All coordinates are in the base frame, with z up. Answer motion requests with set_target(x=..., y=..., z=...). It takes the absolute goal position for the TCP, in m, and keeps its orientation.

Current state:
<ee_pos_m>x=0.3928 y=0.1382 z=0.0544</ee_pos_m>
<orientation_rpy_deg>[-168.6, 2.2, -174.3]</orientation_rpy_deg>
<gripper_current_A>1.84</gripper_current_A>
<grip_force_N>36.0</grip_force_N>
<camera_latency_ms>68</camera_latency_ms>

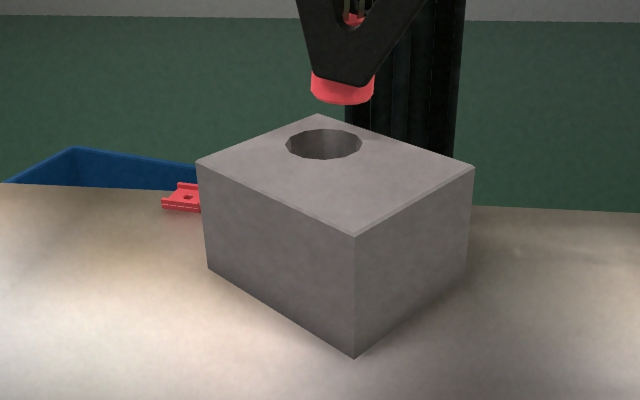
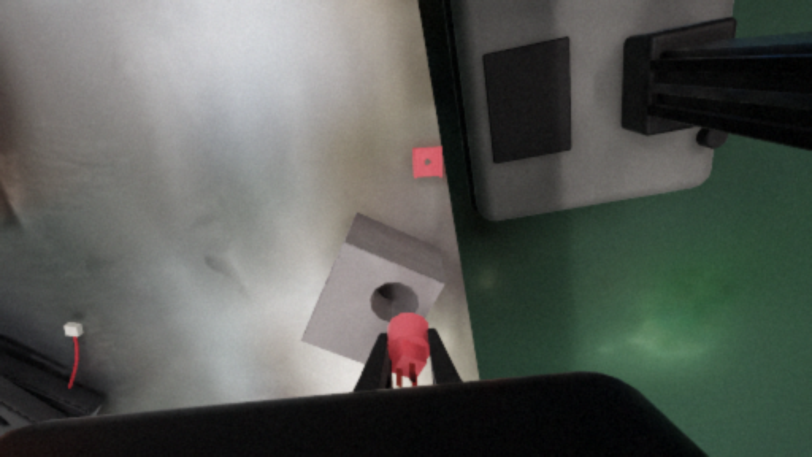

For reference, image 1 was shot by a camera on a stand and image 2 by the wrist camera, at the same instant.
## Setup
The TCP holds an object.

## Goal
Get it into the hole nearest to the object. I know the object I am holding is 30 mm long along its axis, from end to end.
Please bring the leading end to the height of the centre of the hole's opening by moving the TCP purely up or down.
set_target(x=0.3928, y=0.1382, z=0.0420)

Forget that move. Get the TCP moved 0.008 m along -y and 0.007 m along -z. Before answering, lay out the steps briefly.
Now at x=0.3928 y=0.1382 z=0.0544
Move by x=0.0000 y=-0.0080 z=-0.0070
x: 0.3928 + 0.0000 = 0.3928
y: 0.1382 - 0.0080 = 0.1302
z: 0.0544 - 0.0070 = 0.0474
Answer: set_target(x=0.3928, y=0.1302, z=0.0474)

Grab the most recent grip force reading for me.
36.0 N
